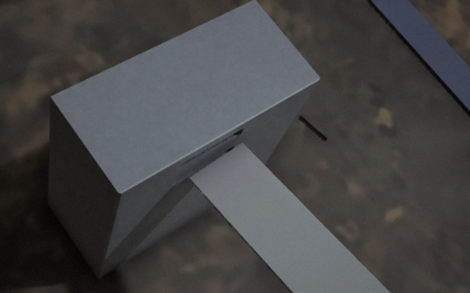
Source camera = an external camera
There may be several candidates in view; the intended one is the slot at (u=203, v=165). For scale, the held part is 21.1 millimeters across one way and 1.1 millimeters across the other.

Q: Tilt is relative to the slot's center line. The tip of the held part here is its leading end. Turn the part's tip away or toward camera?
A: toward
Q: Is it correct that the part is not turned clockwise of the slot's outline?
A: Yes
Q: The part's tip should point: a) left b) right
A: b
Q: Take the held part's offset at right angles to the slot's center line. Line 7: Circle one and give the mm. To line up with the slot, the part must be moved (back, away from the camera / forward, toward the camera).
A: Back, away from the camera, 4.9 mm
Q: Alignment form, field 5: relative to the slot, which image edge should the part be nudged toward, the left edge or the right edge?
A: Left edge
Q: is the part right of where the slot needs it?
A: yes
